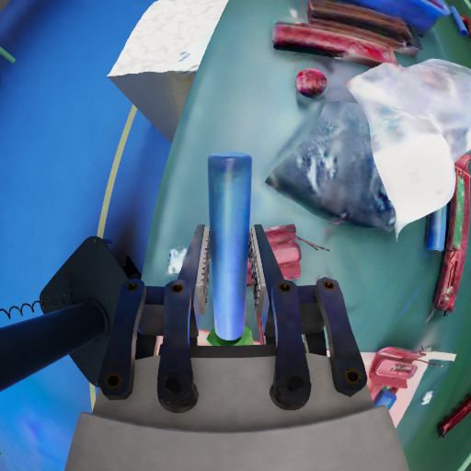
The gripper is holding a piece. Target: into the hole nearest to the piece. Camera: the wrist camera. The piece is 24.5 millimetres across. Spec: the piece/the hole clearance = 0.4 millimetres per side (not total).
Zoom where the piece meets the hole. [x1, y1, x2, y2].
[160, 250, 280, 370]
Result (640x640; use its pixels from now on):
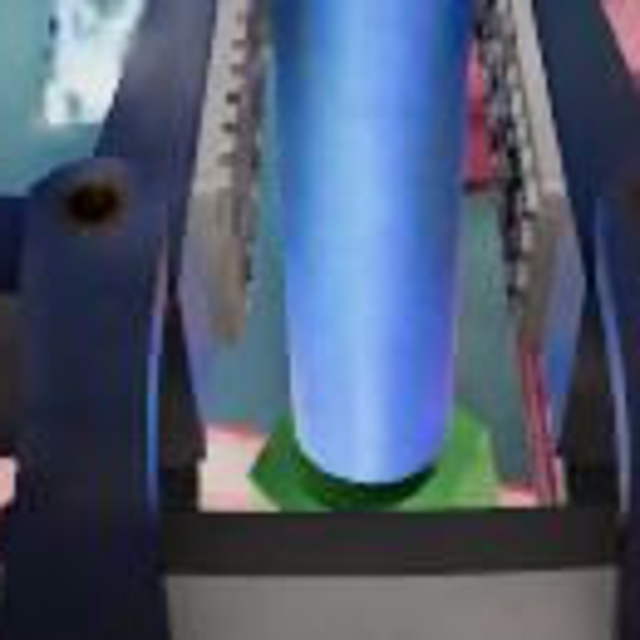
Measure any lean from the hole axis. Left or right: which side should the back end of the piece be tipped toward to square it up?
Left
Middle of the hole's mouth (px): [365, 452]
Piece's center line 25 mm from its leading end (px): [372, 323]
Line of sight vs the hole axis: 39.4°
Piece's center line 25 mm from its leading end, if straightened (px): [344, 324]
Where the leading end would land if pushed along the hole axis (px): [381, 461]
